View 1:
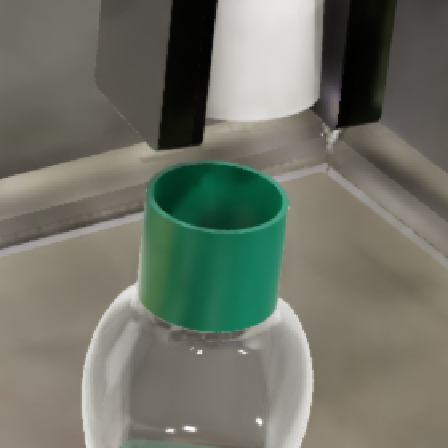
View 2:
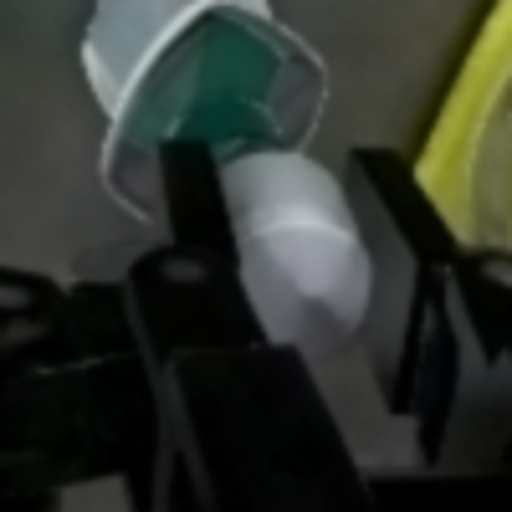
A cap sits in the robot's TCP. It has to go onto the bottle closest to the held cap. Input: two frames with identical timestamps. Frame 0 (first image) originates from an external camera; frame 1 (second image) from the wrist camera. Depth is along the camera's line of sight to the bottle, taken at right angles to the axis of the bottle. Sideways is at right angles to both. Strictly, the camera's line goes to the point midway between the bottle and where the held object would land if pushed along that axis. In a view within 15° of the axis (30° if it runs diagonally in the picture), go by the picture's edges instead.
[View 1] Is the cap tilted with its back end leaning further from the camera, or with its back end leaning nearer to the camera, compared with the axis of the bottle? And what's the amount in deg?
6° further
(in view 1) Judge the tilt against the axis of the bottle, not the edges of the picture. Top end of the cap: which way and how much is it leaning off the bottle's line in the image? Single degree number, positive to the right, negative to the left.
-4°
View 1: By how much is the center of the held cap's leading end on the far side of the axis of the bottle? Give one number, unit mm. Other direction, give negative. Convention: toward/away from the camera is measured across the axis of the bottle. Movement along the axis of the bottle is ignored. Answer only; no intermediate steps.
-3.1
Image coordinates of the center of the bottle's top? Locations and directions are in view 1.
(217, 196)
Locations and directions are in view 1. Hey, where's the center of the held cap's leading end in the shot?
(237, 89)
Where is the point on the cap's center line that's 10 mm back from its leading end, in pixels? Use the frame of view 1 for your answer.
(239, 21)
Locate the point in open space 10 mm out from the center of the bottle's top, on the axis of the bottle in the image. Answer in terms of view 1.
(224, 134)
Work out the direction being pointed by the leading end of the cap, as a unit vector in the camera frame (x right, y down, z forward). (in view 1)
[-0.02, 0.91, 0.42]
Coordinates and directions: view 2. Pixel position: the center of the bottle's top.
(241, 192)
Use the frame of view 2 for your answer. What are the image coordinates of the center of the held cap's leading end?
(267, 222)
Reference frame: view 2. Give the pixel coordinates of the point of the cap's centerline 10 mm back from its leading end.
(279, 260)
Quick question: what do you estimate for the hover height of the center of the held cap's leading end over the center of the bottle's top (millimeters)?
19.0
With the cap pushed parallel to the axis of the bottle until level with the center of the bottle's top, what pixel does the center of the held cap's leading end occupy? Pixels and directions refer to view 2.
(246, 173)
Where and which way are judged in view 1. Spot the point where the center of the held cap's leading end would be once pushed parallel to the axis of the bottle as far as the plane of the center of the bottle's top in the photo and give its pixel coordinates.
(224, 208)
